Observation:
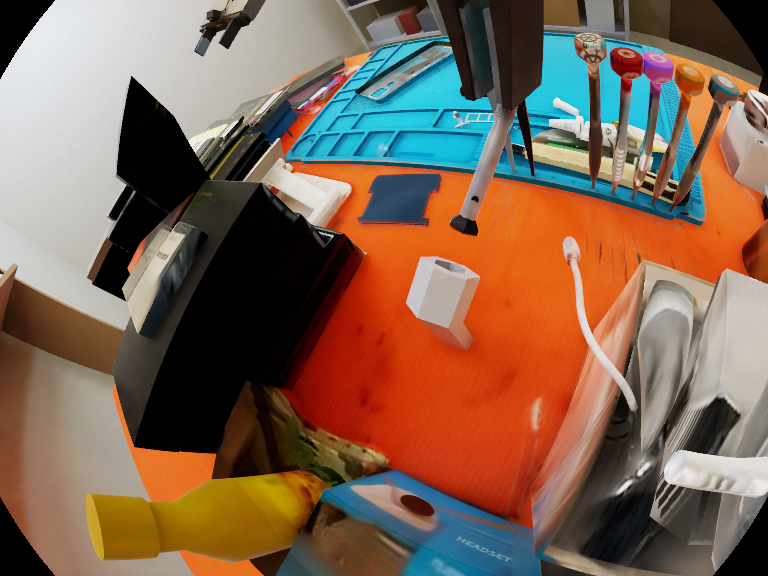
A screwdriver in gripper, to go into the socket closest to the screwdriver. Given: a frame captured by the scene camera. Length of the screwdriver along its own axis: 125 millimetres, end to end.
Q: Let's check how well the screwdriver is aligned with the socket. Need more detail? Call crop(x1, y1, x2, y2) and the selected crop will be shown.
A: crop(370, 100, 580, 310)
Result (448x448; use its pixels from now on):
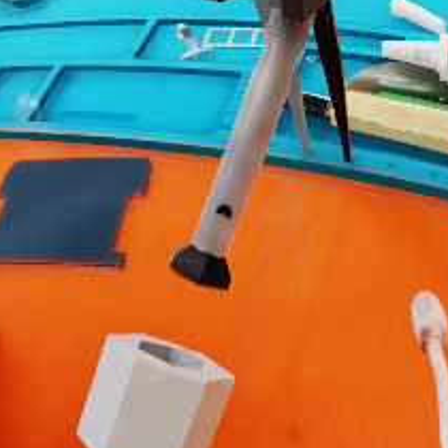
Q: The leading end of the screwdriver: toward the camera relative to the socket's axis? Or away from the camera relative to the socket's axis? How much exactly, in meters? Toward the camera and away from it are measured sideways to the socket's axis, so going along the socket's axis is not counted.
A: Can't tell exactly from this view: somewhere between 0.004 m toward and 0.006 m away. A closer look or another angle would help.
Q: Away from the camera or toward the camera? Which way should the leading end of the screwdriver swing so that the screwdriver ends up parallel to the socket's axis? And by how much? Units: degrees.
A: 8° toward
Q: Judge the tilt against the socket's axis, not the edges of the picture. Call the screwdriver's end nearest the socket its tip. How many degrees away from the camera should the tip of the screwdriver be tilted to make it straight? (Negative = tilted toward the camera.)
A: -8°
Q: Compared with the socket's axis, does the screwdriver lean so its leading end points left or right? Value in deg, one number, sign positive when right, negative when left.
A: -3
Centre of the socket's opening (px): (172, 355)
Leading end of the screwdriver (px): (197, 278)
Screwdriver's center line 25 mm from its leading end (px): (238, 172)
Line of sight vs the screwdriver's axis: 77°
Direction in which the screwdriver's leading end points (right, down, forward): [-0.27, 0.84, 0.47]
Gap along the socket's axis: 0.018 m
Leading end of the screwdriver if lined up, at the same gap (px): (198, 278)
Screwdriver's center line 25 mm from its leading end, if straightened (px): (231, 169)
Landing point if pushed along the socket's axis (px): (171, 355)
